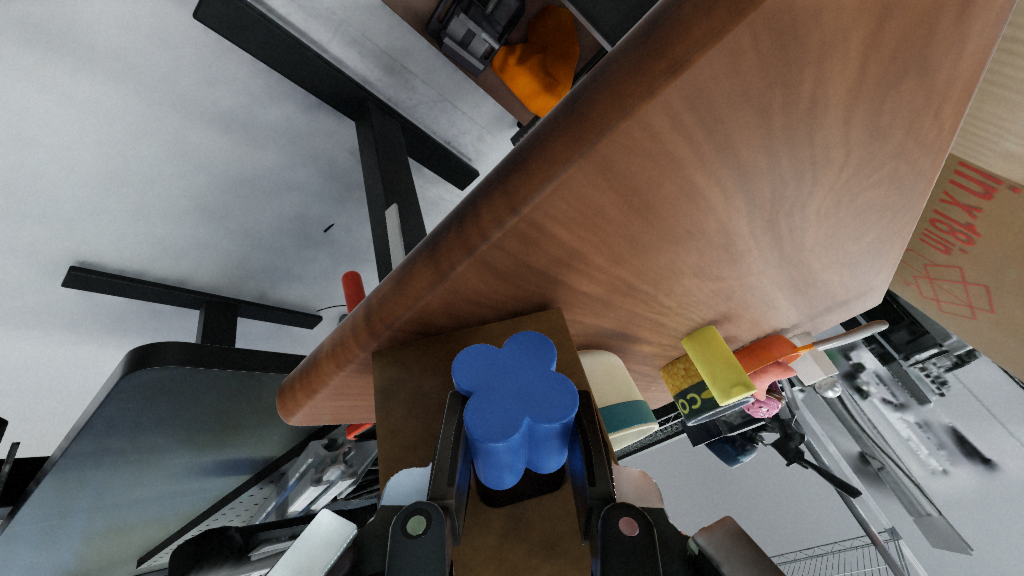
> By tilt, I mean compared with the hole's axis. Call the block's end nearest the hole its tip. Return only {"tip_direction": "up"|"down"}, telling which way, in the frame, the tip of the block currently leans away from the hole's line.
{"tip_direction": "down"}
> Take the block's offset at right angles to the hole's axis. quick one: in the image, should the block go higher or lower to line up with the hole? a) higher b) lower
b
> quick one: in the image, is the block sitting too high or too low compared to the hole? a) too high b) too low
a
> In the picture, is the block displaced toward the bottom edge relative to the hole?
No
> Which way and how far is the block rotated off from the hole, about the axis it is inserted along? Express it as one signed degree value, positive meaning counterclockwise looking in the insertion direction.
+4°
